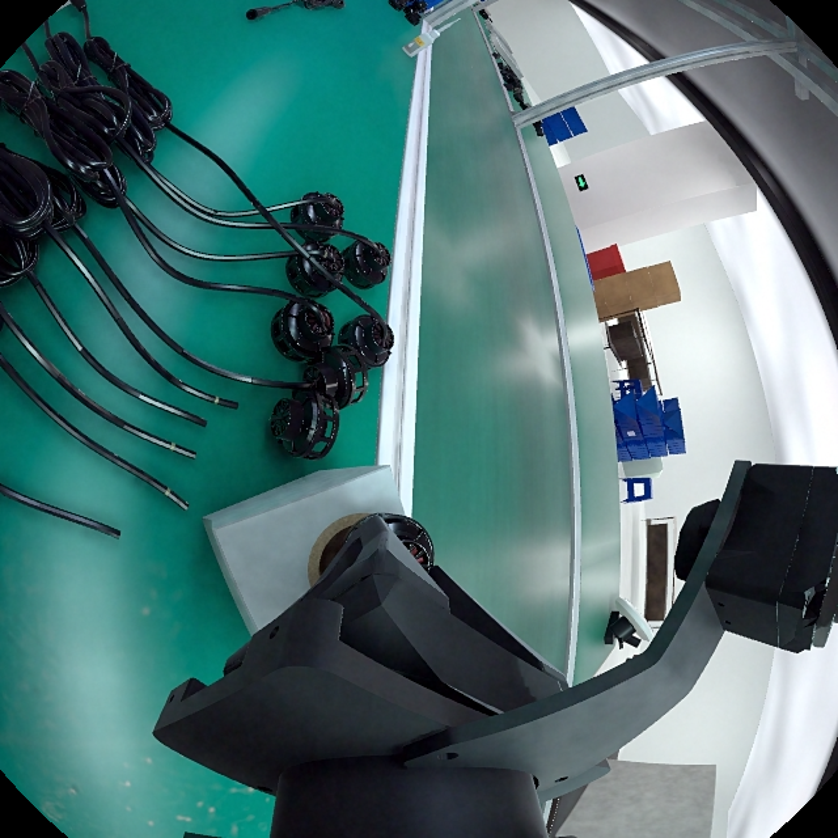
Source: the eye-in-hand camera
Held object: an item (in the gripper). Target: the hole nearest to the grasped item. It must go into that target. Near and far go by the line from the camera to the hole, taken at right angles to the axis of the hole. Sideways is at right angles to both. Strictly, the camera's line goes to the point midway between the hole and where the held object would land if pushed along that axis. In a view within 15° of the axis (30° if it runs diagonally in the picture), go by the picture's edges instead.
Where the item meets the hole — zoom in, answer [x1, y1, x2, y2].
[270, 470, 460, 660]
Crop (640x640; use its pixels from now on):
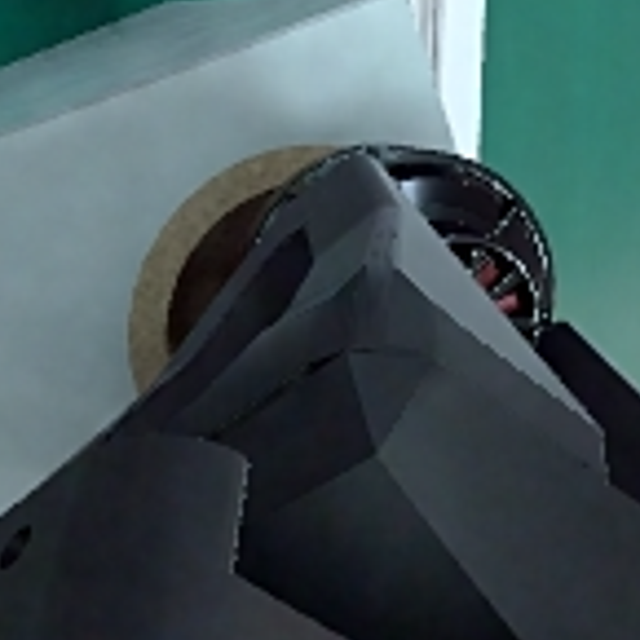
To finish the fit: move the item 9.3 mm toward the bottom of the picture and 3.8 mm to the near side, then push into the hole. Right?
No. Swing the item's back end 3° to the far side, pivoting on its leading end. Then make that move, and slide it straight in.
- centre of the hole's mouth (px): (311, 329)
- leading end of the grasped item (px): (375, 284)
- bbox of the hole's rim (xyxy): [165, 180, 445, 471]
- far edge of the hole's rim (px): (429, 384)
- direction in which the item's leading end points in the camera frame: [-0.47, 0.14, 0.87]
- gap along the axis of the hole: 3.2 mm
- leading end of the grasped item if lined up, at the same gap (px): (321, 334)
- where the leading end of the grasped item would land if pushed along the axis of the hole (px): (365, 280)
